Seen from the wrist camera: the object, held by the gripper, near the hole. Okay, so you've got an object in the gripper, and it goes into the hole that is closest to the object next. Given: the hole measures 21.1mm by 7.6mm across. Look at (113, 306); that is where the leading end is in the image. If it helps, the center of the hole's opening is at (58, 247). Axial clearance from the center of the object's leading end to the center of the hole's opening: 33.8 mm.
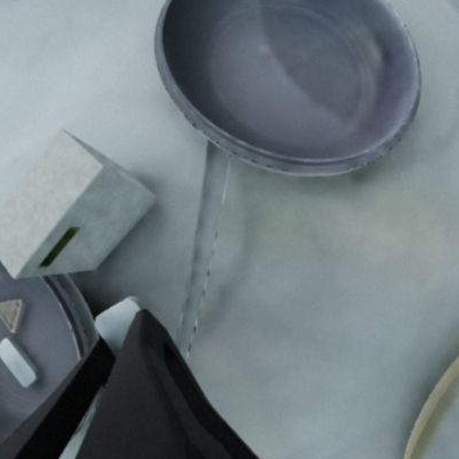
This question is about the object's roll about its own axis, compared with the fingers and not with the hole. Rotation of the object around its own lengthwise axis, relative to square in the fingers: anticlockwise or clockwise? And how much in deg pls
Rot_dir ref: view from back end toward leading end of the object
Anticlockwise, 1°

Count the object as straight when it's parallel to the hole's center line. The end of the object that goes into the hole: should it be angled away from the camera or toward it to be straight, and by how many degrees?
Away from the camera, 11°

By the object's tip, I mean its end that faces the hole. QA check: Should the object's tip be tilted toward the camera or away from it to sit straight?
The tip should be tilted 11° away from the camera.

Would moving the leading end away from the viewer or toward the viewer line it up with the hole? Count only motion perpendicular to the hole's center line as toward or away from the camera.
Away

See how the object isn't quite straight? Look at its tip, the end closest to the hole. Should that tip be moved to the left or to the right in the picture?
Left

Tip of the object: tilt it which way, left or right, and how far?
11° to the left

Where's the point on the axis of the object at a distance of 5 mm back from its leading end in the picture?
(120, 317)

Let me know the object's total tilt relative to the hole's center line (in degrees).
15°
